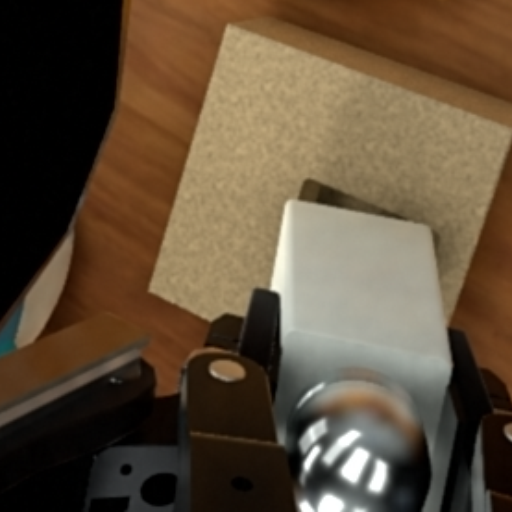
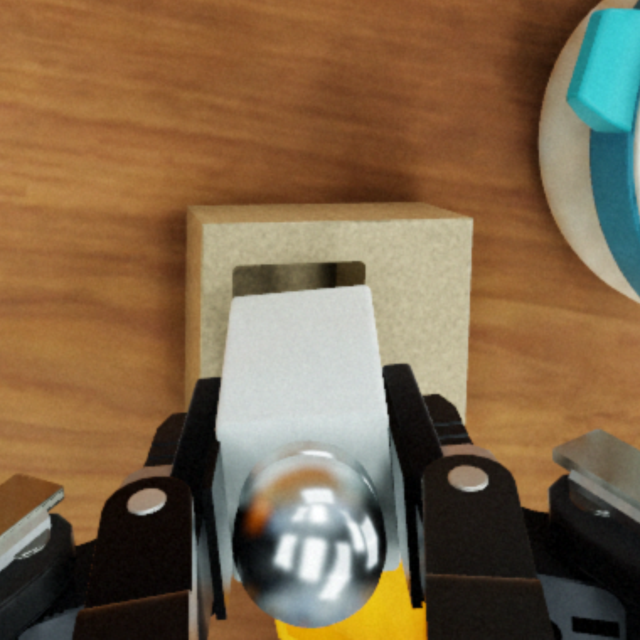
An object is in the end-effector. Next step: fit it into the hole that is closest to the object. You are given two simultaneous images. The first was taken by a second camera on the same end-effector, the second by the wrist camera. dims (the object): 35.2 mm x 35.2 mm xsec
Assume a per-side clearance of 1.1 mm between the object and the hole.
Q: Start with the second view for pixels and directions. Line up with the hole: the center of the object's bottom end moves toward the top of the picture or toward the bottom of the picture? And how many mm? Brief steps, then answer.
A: Leading end at (306, 356), hole at (299, 330)
Gap along the axis ≈ 12.4 mm
Pushed straight in, it lands at (294, 340)
Its miss has a component of 9.3 px toward the bottom of the picture
Scale that way ≈ 3.6 px/mm
Offset = 9.3 / 3.6 = 2.6 mm
Answer: 2.6 mm up

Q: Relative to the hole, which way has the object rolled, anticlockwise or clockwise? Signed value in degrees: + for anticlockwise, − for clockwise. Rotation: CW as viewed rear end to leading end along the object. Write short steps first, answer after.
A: Across its leading end, its midline runs from (238, 362) to (375, 350)
Matched to the hole, that would run from (237, 354) to (376, 358)
So it's rolled about 7° anticlockwise
Answer: +7

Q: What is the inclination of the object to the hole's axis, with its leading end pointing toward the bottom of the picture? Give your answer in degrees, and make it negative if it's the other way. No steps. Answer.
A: -2

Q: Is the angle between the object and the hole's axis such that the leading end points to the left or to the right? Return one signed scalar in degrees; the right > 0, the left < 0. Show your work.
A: Leading end at (306, 356)
50 mm back along its center line: (308, 463)
If it were straight, that would be at (381, 449)
The difference has a component of 70.6 px to the left
At about 5.17 px/mm, that's 70.6 / 5.17 = 13.7 mm
Its rear end leans asin(13.7 / 50) = 16° that way, so its leading end points to the right
Answer: +16
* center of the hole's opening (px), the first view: (349, 270)
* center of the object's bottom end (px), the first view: (346, 280)
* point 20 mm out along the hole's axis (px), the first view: (328, 299)
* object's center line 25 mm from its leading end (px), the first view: (348, 328)
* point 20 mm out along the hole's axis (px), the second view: (321, 356)
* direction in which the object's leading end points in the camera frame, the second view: [0.03, -0.11, 0.99]
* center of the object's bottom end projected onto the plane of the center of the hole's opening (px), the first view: (358, 263)
